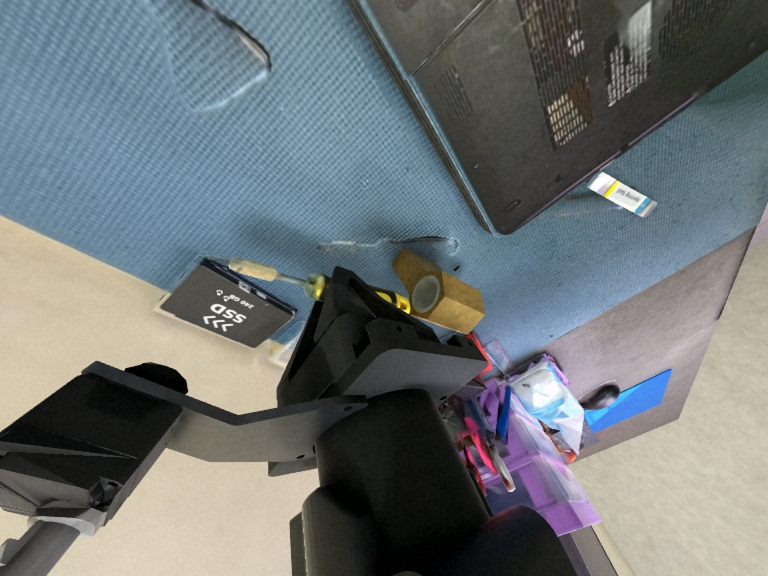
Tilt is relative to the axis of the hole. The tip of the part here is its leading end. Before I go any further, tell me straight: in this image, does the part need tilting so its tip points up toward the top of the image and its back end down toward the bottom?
No
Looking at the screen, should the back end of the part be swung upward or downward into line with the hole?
upward
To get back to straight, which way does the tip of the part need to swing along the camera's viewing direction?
Toward the camera
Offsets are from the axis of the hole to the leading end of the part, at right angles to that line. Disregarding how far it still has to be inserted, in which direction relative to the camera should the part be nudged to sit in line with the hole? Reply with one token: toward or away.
toward
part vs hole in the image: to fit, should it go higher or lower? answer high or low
high
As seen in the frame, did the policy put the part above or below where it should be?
Below
